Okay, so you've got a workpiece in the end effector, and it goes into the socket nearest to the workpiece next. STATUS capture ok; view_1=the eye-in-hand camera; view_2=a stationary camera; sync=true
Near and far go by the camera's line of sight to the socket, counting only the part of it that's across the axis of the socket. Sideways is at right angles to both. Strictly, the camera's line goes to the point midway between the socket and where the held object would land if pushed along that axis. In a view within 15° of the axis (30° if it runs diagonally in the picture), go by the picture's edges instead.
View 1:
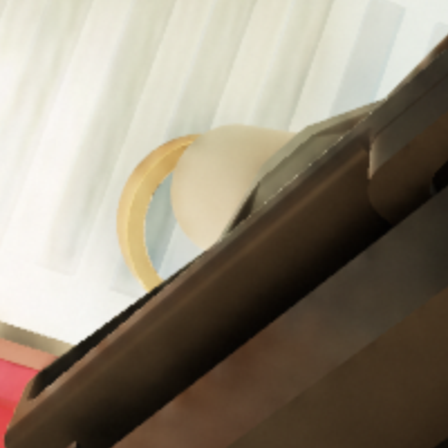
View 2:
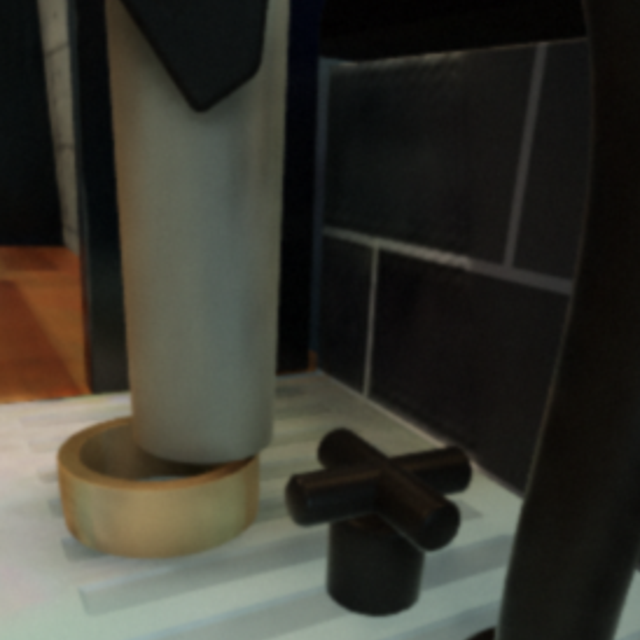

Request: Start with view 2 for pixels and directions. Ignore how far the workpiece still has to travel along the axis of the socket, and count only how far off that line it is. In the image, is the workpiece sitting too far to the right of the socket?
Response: Yes

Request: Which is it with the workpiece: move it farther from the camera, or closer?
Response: Move it closer to the camera, 2.1 mm.

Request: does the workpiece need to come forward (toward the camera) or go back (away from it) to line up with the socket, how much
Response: forward, 2.1 mm

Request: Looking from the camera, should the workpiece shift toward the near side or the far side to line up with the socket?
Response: Near side
